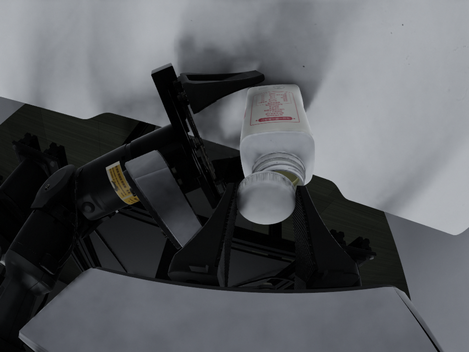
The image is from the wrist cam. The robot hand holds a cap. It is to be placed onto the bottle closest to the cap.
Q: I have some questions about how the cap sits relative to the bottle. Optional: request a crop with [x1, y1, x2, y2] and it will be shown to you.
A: [190, 110, 340, 260]
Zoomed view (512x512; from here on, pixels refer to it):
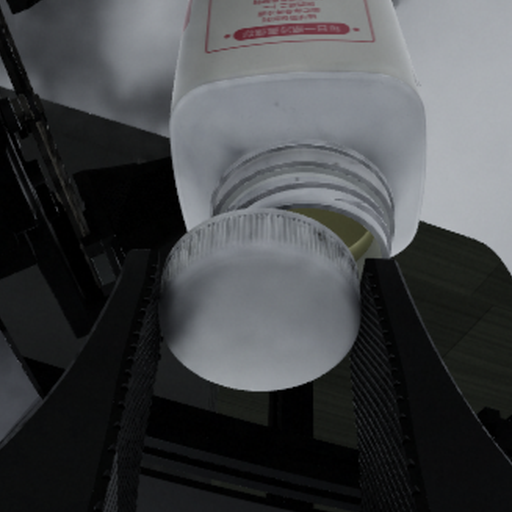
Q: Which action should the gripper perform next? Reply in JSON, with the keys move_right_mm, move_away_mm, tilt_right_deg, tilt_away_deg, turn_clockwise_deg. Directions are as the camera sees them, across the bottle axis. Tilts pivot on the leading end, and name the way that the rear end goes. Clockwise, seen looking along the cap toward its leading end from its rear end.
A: {"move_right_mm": 8.9, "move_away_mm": 0.0, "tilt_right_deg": -1, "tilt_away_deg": 6, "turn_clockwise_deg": 0}
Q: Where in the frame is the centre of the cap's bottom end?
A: [260, 287]
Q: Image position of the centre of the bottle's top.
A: [303, 267]
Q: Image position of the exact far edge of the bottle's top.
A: [302, 323]
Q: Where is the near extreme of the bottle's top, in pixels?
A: [305, 202]
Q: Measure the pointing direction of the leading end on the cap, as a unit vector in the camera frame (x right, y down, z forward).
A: [0.11, -0.60, 0.79]
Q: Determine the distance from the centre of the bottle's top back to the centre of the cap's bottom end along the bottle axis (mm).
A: 5.5 mm
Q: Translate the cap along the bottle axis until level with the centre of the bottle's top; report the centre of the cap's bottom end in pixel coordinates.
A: [260, 267]
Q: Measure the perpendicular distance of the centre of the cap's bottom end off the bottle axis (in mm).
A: 8.9 mm
